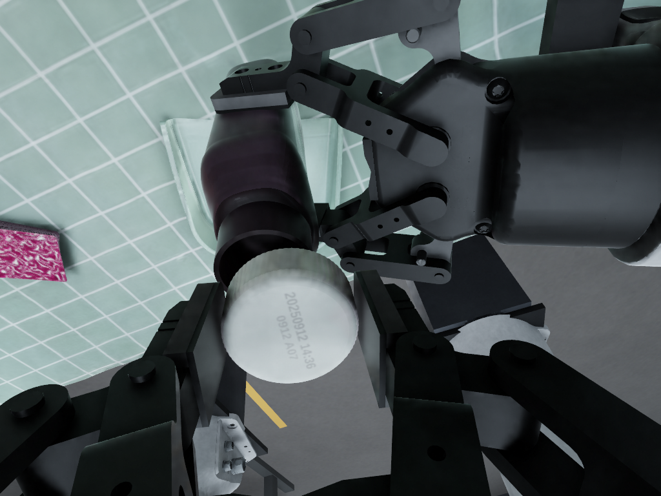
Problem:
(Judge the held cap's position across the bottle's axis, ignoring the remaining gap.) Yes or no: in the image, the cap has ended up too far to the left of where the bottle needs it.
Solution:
No
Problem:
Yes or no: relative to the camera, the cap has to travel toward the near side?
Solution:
Yes
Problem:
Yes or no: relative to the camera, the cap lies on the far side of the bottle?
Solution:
Yes
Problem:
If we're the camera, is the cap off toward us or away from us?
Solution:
away from us
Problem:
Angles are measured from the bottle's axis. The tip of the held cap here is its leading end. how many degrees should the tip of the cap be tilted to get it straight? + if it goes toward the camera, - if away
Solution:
+13°
